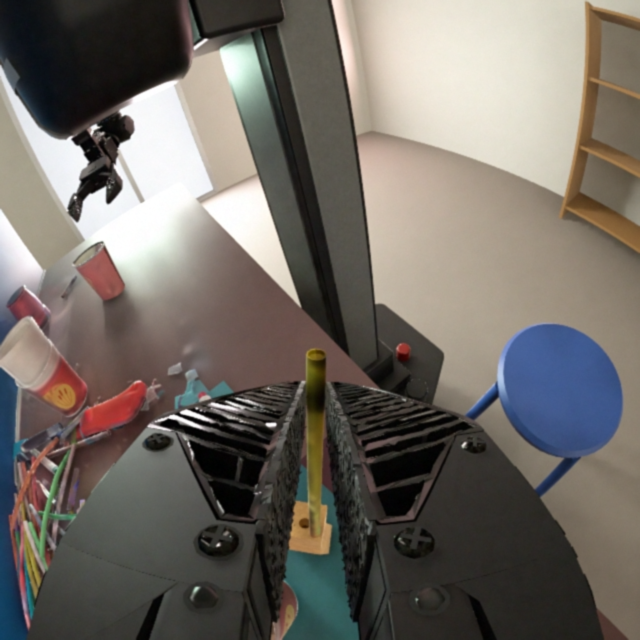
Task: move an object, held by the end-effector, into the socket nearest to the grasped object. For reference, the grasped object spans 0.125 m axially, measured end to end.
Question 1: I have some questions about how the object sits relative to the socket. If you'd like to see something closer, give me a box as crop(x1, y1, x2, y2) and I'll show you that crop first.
crop(260, 490, 360, 590)
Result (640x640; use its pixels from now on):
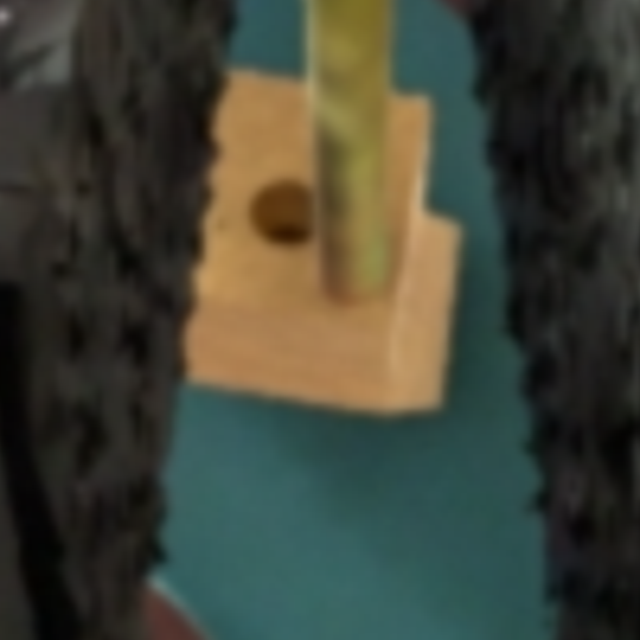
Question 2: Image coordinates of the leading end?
(351, 278)
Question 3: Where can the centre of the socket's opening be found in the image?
(286, 213)
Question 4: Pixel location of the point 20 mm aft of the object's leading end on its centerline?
(351, 187)
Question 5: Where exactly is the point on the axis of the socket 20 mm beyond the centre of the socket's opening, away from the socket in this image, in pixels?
(282, 138)
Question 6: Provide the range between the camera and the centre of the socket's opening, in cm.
20.1 cm
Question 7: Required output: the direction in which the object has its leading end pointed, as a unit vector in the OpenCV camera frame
[-0.02, 0.88, 0.47]
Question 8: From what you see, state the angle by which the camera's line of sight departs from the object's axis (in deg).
23
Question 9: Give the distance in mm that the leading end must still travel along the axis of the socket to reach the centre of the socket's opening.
5.7 mm
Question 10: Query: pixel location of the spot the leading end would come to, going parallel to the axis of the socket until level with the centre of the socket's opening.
(350, 296)
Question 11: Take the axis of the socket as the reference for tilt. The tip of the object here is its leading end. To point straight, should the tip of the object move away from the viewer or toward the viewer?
away
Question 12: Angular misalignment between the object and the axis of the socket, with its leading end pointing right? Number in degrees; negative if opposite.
0
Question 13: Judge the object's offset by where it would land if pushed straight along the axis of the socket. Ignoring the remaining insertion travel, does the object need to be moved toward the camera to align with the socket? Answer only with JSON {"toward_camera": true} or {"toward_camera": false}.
{"toward_camera": false}
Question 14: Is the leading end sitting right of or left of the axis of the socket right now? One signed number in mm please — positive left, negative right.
-5.7
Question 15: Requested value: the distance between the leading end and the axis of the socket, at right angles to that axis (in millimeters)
10.4
